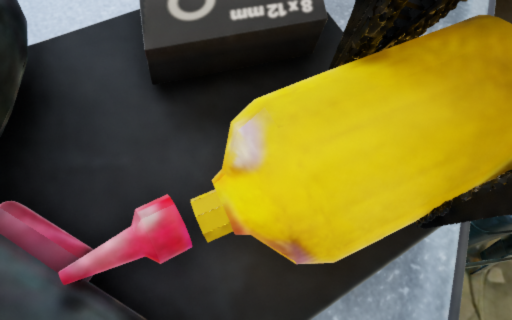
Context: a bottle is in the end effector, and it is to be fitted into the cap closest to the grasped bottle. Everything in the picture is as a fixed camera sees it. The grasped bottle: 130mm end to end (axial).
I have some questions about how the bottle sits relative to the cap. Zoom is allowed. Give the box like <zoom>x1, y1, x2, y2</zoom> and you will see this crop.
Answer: <zoom>130, 120, 330, 320</zoom>
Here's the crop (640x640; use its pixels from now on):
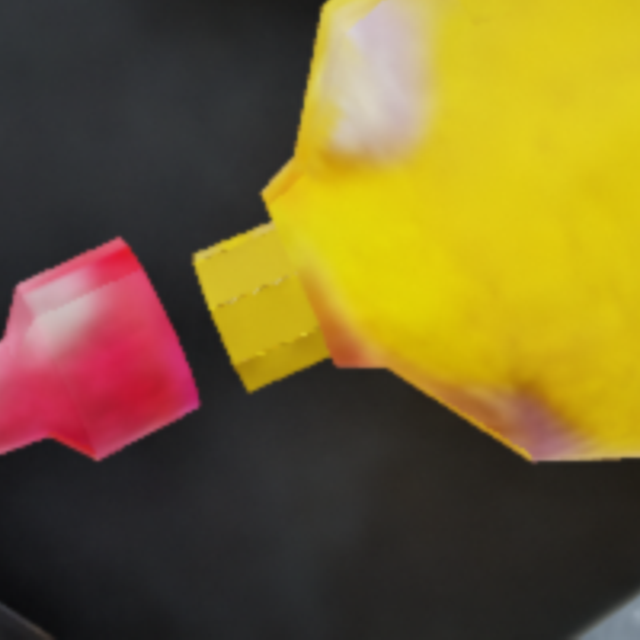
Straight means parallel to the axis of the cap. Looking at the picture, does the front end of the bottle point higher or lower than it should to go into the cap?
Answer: higher
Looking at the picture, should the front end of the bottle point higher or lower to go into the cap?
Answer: lower
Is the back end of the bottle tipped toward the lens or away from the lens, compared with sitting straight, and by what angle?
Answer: Toward the lens, 14.1°
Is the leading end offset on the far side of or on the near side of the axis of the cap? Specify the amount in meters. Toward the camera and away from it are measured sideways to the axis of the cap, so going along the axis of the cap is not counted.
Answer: Hard to tell from this view: probably between 0.0150 m to the near side and 0.0030 m to the near side. I'd look again from closer, or from another side.
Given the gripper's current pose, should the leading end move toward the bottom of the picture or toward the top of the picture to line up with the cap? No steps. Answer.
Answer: up
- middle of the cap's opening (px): (155, 323)
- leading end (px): (221, 322)
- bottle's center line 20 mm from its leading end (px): (399, 244)
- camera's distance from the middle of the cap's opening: 12.8 cm
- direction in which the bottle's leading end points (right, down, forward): [-0.91, 0.38, -0.13]
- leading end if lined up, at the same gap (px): (202, 302)
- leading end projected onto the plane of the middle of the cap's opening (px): (172, 344)
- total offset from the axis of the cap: 0.0062 m
